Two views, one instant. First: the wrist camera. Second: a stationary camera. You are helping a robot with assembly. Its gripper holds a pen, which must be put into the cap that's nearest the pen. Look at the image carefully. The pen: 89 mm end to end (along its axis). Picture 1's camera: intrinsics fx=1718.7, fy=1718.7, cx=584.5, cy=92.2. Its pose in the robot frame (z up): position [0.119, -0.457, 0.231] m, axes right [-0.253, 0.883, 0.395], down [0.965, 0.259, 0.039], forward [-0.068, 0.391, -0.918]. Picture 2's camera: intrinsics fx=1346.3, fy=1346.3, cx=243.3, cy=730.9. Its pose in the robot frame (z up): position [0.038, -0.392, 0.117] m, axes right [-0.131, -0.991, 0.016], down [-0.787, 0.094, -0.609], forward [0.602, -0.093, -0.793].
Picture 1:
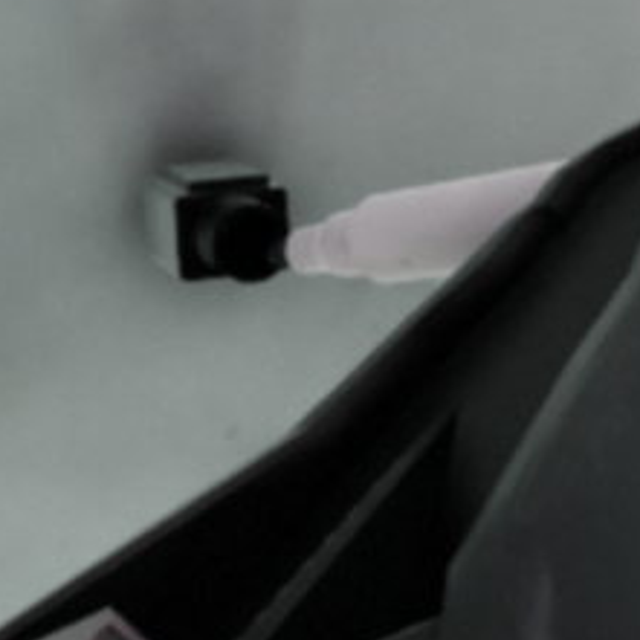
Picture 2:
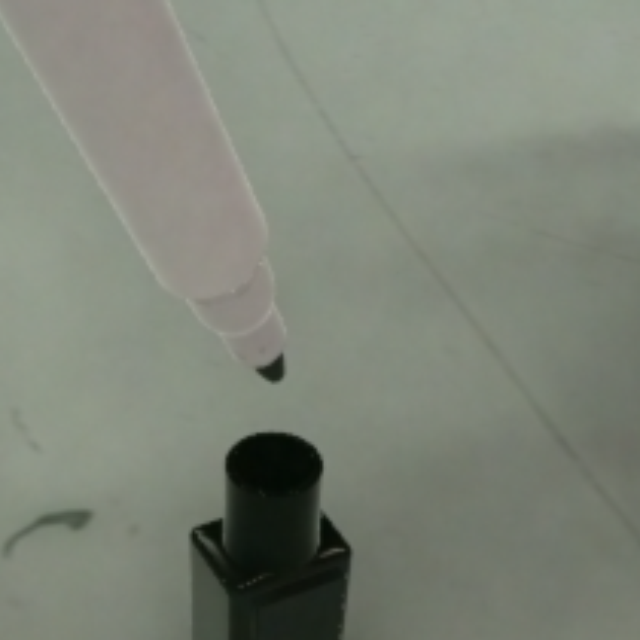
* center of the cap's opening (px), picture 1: [252, 244]
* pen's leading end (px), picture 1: [273, 255]
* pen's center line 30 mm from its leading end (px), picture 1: [459, 226]
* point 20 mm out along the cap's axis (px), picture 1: [293, 267]
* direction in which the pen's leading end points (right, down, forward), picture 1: [-0.73, 0.16, 0.66]
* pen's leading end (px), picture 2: [275, 375]
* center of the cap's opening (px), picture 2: [274, 463]
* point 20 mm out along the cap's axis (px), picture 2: [282, 273]
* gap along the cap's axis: 9.9 mm
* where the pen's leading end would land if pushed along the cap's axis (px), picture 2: [272, 462]
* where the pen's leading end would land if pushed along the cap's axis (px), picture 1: [253, 244]

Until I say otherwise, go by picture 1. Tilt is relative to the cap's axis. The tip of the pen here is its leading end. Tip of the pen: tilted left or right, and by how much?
Left by 24.6°

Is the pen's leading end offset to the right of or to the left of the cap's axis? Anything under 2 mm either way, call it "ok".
ok

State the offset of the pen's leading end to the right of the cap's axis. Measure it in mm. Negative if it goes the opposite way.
0.2

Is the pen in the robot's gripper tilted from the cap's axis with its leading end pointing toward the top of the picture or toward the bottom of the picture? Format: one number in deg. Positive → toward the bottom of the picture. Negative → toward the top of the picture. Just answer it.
10.7

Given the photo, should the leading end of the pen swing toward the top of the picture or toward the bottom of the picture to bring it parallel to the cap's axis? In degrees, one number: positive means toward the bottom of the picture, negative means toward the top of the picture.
-10.7

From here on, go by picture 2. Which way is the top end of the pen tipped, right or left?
It's tipped left.

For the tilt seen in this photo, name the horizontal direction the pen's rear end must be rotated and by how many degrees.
Right, 17.0°
